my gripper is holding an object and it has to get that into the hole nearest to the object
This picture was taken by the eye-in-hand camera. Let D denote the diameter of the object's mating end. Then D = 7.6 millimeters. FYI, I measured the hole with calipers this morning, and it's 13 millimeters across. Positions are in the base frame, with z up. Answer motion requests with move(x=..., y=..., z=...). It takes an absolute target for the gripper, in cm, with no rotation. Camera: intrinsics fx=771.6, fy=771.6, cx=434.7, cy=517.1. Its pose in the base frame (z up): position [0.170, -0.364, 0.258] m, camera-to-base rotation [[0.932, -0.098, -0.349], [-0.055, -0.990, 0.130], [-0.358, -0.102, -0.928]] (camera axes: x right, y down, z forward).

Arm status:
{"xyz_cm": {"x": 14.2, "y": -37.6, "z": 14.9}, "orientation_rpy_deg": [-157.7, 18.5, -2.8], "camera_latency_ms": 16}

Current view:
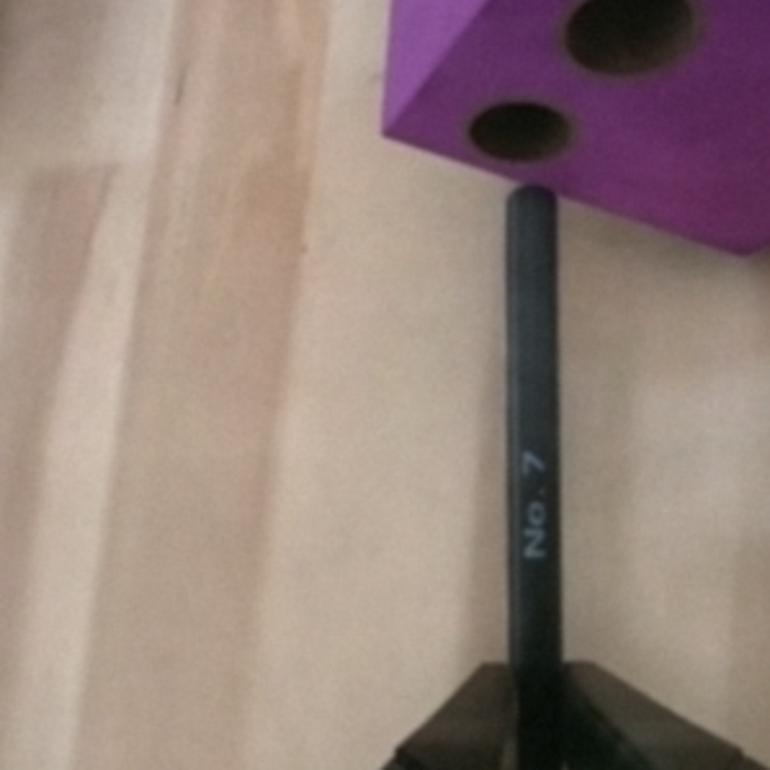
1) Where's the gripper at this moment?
{"x": 14.2, "y": -37.6, "z": 14.9}

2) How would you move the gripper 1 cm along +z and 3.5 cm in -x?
move(x=10.7, y=-37.6, z=15.9)

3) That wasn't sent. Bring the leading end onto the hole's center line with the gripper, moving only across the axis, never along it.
move(x=14.1, y=-37.6, z=15.2)

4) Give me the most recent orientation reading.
[-157.7, 18.5, -2.8]
